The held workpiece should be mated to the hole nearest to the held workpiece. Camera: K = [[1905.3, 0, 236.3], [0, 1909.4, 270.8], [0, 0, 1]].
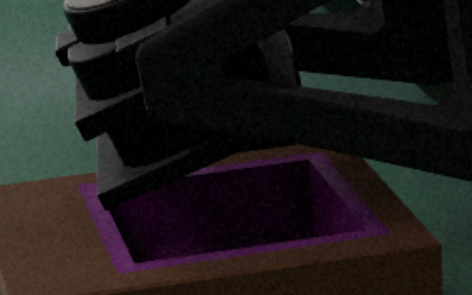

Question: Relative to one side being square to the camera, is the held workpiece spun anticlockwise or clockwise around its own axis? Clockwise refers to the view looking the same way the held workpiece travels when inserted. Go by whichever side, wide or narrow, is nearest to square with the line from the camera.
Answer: clockwise
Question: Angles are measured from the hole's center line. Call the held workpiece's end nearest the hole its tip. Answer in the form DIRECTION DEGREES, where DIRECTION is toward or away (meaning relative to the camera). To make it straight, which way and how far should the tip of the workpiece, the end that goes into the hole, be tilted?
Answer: toward 5.3
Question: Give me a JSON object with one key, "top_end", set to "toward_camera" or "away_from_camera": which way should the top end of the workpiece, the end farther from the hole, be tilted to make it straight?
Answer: {"top_end": "away_from_camera"}
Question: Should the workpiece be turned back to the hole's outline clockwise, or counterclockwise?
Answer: counterclockwise
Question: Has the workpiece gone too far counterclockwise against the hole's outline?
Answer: No
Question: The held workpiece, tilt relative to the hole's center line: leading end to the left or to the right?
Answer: right
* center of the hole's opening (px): [227, 208]
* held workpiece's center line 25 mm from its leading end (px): [148, 19]
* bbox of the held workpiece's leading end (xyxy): [104, 43, 311, 212]
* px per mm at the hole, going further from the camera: 1.8
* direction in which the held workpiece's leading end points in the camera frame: [0.41, 0.79, 0.45]
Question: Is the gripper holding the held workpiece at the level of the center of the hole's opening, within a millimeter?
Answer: no
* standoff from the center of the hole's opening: 17.7 mm
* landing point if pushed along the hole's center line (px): [207, 206]
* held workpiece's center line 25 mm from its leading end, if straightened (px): [193, 4]
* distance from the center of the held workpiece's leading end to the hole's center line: 4.4 mm
